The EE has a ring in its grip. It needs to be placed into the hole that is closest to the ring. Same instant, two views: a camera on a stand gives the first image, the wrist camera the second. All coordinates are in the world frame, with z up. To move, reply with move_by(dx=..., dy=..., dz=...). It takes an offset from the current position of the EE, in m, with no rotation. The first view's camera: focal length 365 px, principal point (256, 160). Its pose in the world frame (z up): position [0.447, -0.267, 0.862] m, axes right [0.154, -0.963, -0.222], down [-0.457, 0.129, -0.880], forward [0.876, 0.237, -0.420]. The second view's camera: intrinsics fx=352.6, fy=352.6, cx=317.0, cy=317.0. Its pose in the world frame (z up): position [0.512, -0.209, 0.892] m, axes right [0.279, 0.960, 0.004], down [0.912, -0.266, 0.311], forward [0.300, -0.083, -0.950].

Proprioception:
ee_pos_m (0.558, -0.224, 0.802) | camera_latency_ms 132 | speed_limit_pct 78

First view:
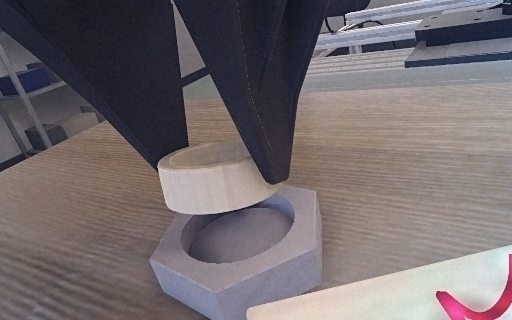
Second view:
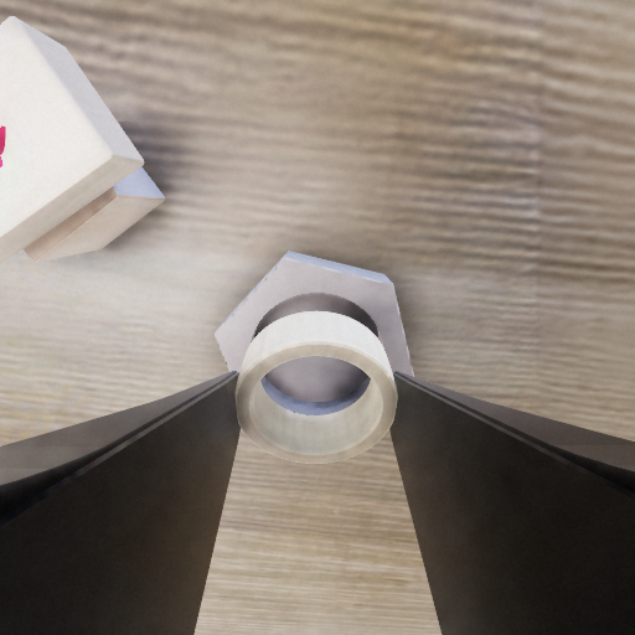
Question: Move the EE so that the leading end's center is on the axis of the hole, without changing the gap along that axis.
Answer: move_by(dx=0.002, dy=0.000, dz=0.000)
